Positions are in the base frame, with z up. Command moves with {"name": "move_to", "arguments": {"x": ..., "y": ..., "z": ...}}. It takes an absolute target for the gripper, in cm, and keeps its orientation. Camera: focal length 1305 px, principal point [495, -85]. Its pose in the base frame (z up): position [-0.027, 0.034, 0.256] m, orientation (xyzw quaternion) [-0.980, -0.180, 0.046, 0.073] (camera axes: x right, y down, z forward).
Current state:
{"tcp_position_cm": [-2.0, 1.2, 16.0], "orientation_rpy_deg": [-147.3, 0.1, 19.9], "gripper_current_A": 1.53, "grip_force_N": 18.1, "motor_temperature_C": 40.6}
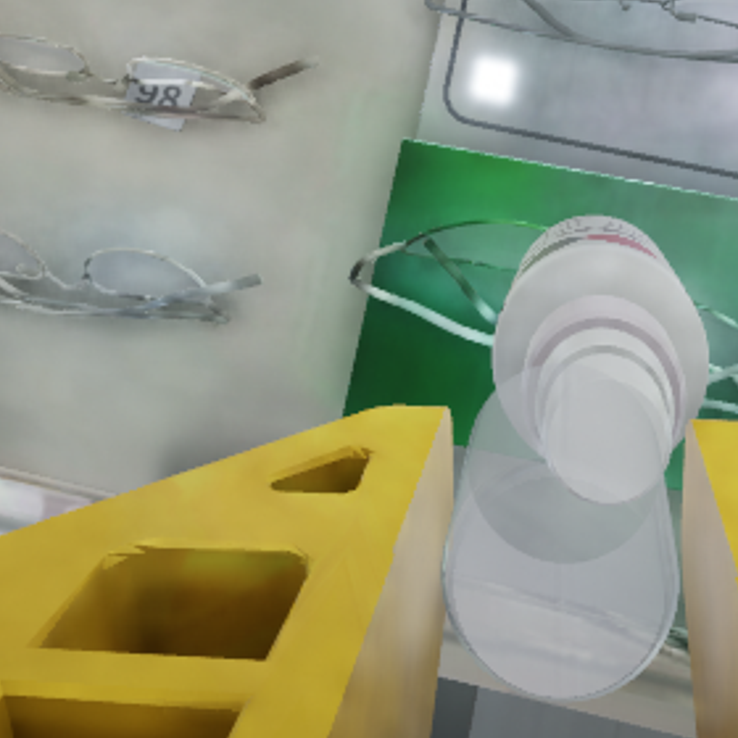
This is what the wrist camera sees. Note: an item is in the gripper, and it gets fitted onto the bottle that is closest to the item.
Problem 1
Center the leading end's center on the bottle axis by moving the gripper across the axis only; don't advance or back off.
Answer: {"name": "move_to", "arguments": {"x": -1.5, "y": 1.1, "z": 16.0}}
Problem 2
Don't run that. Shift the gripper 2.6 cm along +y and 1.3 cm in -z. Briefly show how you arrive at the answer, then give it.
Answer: Now at [-2.0, 1.2, 16.0]
Move by [0.0, 2.6, -1.3]
x: -2.0 + 0.0 = -2.0
y: 1.2 + 2.6 = 3.8
z: 16.0 - 1.3 = 14.7
Final answer: {"name": "move_to", "arguments": {"x": -2.0, "y": 3.8, "z": 14.7}}
